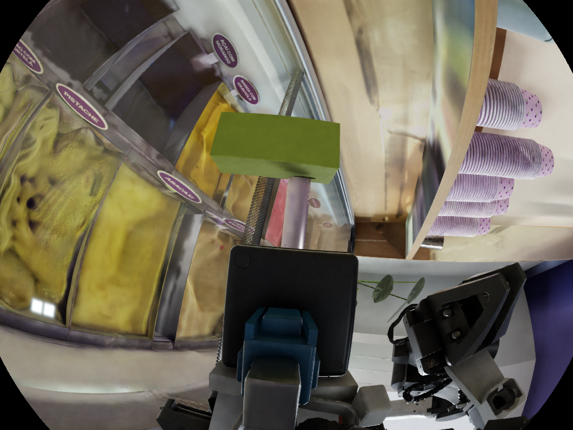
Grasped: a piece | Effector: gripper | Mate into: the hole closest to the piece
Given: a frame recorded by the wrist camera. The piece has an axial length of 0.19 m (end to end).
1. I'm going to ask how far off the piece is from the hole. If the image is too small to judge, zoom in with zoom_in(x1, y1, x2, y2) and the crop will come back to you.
zoom_in(250, 130, 380, 260)
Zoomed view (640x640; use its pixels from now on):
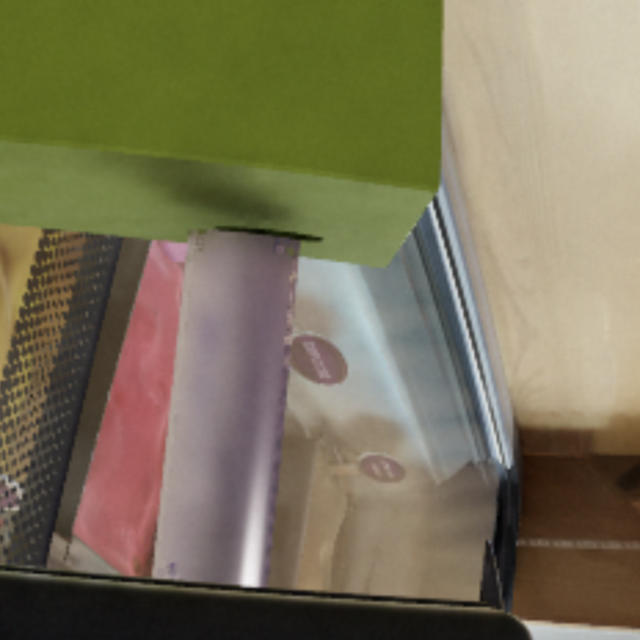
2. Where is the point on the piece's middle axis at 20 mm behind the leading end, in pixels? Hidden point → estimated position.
(231, 369)
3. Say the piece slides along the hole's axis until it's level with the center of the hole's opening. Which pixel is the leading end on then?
(246, 215)
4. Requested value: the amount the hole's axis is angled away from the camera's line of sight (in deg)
69
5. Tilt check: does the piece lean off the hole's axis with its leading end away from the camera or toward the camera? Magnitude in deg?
5 deg toward
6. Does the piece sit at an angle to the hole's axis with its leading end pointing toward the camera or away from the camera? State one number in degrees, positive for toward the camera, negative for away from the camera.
5
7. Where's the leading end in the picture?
(244, 235)
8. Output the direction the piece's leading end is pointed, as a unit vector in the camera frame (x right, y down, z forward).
[0.10, -0.99, 0.10]
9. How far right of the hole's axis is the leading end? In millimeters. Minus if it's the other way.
-4
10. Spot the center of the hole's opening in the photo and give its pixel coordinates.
(269, 234)
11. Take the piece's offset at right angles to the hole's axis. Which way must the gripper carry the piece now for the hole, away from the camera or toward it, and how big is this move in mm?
Away from the camera, 7 mm.
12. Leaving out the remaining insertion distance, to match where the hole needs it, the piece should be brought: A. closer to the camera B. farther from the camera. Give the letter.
B
